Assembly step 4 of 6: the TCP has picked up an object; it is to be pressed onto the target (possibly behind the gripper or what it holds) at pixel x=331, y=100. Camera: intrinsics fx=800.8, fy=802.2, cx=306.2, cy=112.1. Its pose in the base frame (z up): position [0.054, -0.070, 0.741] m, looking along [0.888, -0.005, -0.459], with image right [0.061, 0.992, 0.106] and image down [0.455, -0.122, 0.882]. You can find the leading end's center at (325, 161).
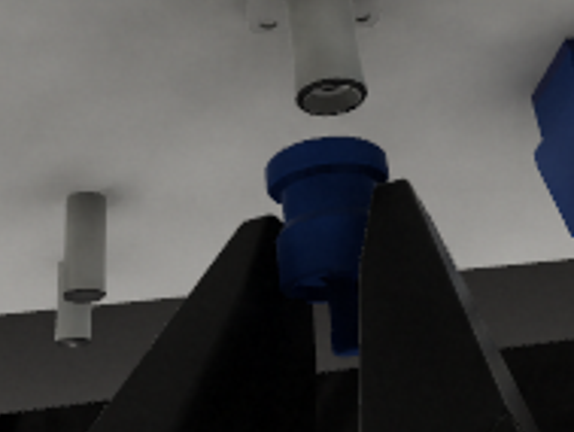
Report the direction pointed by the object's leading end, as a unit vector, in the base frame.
[0.00, 0.00, -1.00]
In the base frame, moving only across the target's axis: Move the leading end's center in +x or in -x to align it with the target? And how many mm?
-x, 4.5 mm
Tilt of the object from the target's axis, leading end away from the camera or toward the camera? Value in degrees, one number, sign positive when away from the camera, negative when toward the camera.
0
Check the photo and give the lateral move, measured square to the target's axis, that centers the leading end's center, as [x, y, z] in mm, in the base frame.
[-4.5, 1.6, 0.0]
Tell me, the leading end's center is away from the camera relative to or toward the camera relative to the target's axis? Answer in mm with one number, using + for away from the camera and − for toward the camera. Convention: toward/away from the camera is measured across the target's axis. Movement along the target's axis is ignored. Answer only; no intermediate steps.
4.5
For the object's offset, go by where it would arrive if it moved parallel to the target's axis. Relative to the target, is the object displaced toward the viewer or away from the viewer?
Away from the viewer
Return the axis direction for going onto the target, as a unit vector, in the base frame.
[0.00, 0.00, -1.00]
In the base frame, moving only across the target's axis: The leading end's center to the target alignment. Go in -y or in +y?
+y
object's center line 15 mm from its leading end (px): (340, 286)
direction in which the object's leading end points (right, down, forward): [-0.10, -0.88, 0.46]
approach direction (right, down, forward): [-0.11, -0.88, 0.46]
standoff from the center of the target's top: 5.6 mm
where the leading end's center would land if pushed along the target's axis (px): (319, 119)
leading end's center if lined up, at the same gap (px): (337, 143)
